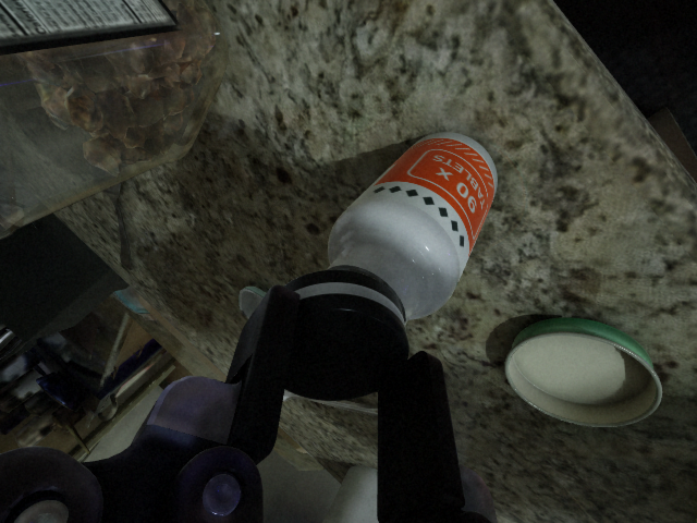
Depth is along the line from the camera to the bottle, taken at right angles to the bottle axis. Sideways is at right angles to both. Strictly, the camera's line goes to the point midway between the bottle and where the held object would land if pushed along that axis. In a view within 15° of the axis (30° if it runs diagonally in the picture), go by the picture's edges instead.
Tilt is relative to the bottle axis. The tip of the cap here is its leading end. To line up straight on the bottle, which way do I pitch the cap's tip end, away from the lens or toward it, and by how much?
Toward the lens, 15°
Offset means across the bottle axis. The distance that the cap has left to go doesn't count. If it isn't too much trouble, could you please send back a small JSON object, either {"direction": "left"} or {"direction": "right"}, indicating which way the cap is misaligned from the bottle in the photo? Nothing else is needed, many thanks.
{"direction": "left"}
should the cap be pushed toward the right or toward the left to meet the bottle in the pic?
toward the right
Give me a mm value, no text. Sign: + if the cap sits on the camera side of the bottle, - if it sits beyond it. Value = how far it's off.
2.2
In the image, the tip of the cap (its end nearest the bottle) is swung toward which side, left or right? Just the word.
left
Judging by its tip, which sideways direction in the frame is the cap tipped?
Left
